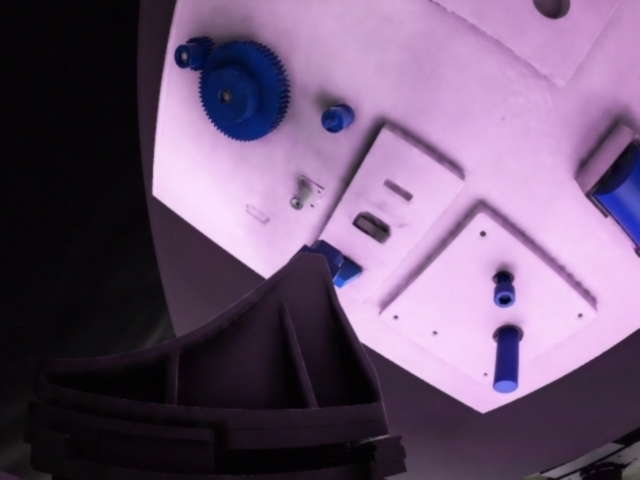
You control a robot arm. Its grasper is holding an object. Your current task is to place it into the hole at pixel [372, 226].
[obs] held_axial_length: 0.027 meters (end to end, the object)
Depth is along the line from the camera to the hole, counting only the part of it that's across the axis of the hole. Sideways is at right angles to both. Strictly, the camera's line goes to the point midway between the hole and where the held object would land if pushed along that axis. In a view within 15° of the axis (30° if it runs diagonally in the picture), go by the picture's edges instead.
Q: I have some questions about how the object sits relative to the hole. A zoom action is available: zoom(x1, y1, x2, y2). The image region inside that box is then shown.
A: zoom(290, 170, 410, 290)
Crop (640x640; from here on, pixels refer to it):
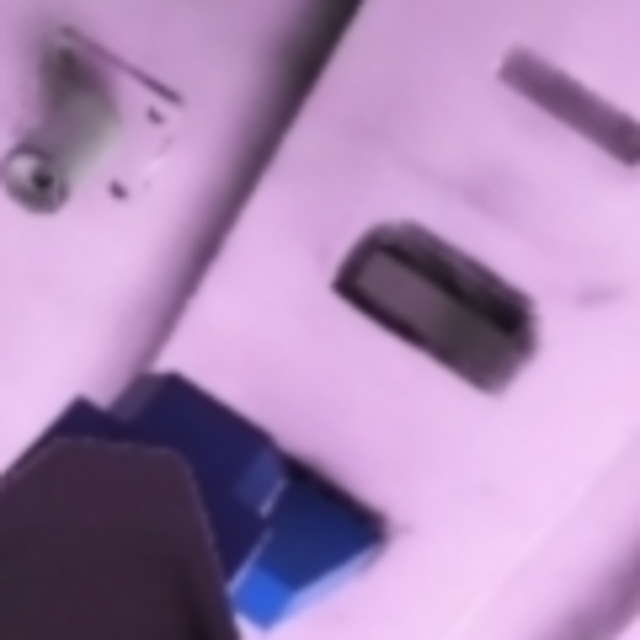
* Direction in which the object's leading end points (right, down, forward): [0.46, -0.51, 0.73]
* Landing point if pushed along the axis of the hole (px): (326, 263)
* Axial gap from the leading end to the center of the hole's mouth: 33.0 mm
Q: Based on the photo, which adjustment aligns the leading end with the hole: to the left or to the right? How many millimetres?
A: 13.0 mm right
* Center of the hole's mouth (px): (442, 302)
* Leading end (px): (207, 433)
